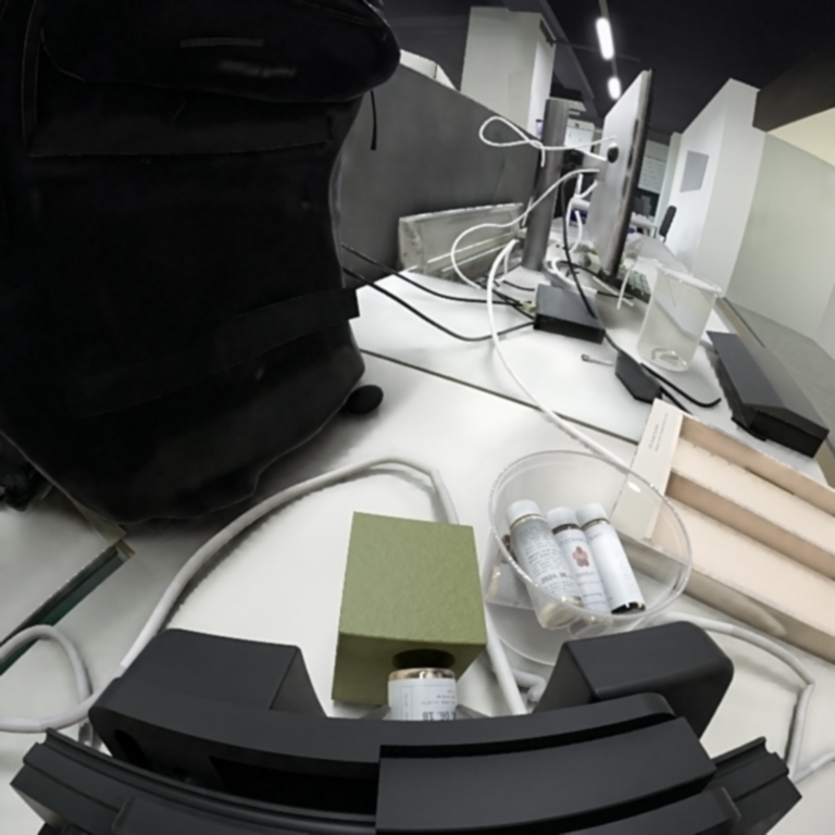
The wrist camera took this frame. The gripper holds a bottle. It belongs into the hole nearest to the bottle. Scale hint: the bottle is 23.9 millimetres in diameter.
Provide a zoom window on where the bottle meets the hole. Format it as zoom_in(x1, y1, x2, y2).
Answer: zoom_in(330, 610, 470, 750)
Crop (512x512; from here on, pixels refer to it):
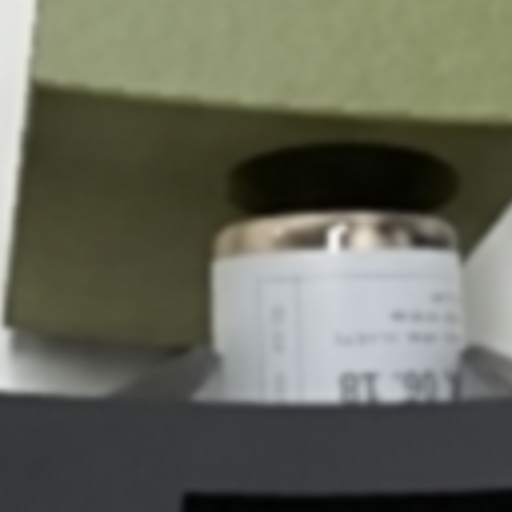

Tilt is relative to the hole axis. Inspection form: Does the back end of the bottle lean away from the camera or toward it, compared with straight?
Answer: The back end leans 13° away from the camera.

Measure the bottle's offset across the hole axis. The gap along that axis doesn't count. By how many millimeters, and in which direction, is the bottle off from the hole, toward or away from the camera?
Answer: 4 mm toward the camera

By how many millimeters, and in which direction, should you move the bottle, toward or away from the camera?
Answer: 4 mm away from the camera

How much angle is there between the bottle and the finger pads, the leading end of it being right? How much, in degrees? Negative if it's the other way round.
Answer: -1

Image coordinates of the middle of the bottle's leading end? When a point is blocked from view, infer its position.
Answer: (334, 227)

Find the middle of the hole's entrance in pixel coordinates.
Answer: (341, 189)

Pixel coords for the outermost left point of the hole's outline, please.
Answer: (220, 189)

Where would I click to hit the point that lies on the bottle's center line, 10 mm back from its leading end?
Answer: (338, 321)

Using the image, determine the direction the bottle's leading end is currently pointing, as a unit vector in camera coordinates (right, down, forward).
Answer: [-0.03, -0.74, 0.67]

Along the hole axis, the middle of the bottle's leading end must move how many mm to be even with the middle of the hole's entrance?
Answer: 6 mm

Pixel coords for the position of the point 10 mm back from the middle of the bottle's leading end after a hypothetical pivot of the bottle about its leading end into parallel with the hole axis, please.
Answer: (336, 317)

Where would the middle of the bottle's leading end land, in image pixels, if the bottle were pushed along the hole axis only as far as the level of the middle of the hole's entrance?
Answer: (333, 176)
